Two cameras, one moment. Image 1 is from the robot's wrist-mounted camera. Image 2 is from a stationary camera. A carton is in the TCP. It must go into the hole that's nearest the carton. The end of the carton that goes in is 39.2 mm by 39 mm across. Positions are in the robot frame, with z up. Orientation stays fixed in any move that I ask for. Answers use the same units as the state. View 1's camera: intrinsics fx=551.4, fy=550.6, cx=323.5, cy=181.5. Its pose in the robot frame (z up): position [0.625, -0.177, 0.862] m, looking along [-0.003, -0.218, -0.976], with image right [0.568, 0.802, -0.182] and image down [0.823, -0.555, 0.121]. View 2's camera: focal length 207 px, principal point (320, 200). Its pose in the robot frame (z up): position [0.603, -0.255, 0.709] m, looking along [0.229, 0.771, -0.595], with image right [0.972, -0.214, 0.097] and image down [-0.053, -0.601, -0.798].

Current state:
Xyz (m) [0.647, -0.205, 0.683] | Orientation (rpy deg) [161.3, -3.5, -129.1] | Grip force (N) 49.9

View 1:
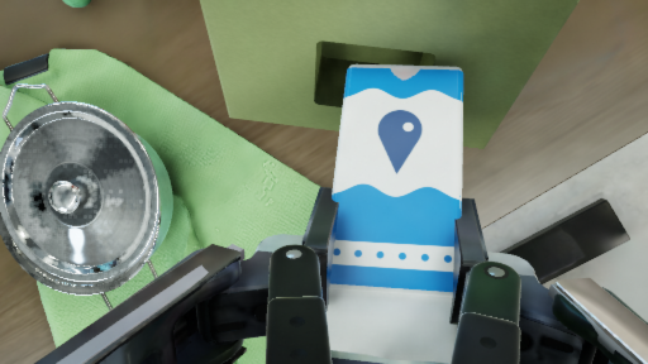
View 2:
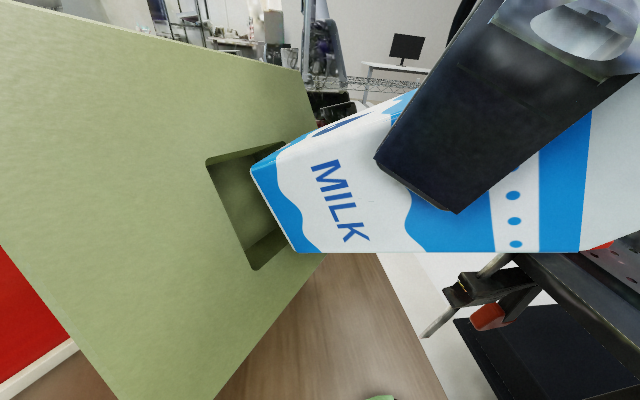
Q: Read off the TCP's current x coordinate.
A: 0.647 m
